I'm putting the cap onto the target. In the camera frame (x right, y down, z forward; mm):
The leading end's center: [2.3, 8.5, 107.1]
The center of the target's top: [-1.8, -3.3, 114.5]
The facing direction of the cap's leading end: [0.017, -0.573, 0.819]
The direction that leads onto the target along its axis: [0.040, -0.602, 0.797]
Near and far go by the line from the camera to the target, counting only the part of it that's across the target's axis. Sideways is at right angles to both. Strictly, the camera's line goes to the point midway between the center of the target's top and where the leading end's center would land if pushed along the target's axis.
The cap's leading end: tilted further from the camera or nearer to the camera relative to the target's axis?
Further
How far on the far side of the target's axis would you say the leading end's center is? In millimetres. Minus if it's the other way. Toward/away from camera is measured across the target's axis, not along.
4.7
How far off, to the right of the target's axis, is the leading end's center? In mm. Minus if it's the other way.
4.8
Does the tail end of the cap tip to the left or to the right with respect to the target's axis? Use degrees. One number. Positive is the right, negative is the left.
1.2
